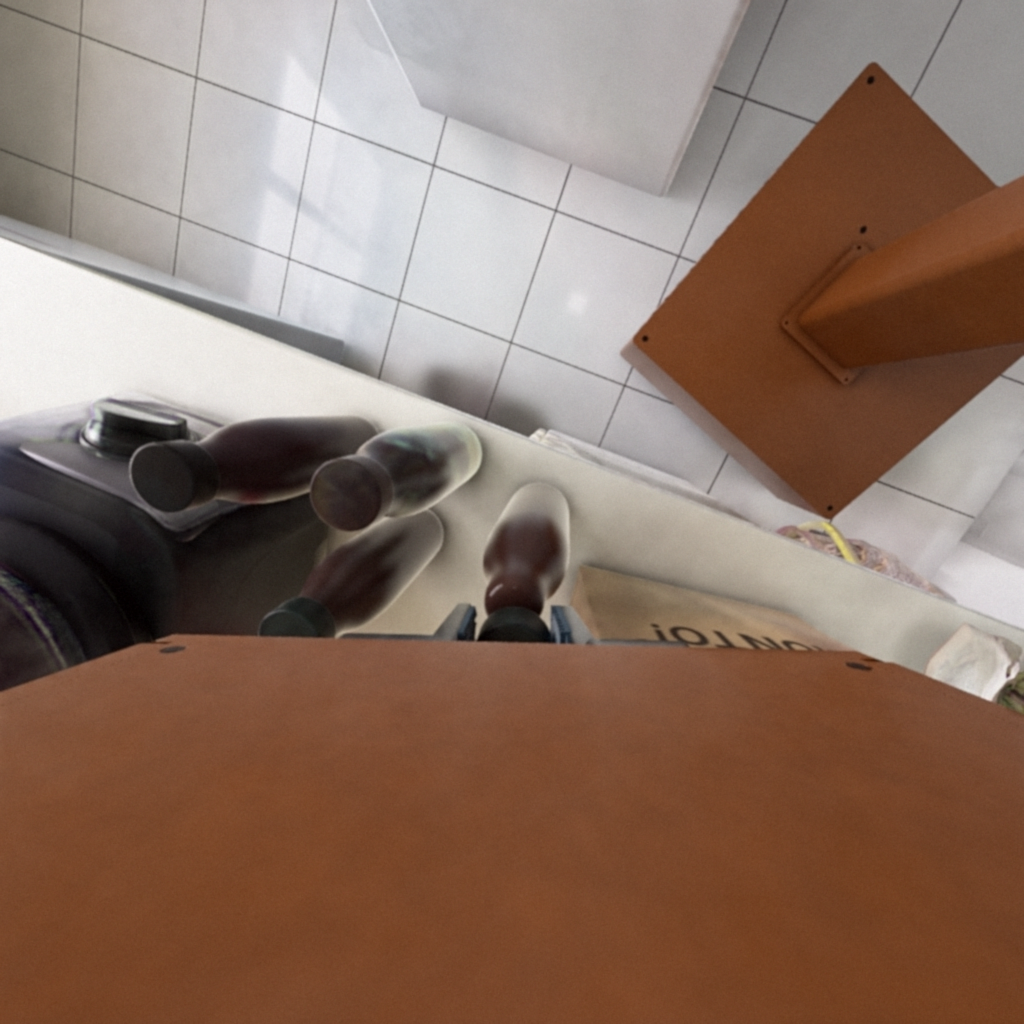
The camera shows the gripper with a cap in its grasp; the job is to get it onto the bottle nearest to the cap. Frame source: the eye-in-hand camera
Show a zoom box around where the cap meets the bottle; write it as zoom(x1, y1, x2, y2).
zoom(450, 570, 590, 710)
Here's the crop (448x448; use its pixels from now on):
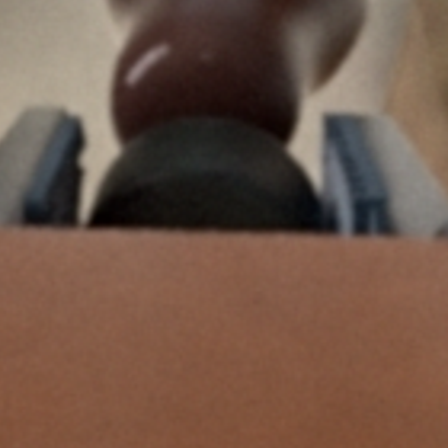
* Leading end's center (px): [209, 224]
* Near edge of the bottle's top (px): [214, 55]
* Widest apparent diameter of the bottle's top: 158 px
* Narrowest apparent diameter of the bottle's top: 142 px
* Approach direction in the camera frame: [0.12, -0.24, 0.96]
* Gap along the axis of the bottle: 3.2 mm
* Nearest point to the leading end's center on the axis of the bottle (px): [195, 138]
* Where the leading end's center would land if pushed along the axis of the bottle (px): [211, 211]

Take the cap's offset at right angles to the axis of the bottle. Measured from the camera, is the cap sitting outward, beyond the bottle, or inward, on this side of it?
Outward

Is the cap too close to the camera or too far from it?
Too far

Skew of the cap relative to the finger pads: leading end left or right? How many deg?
Can't tell exactly from this view: somewhere between 26 degrees left and 27 degrees right. I'd look again from closer, or from another side.

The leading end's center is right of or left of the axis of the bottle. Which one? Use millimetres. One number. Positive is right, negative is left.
4.4

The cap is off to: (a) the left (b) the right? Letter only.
b

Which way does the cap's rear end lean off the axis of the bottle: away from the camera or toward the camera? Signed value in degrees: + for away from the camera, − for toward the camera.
-1
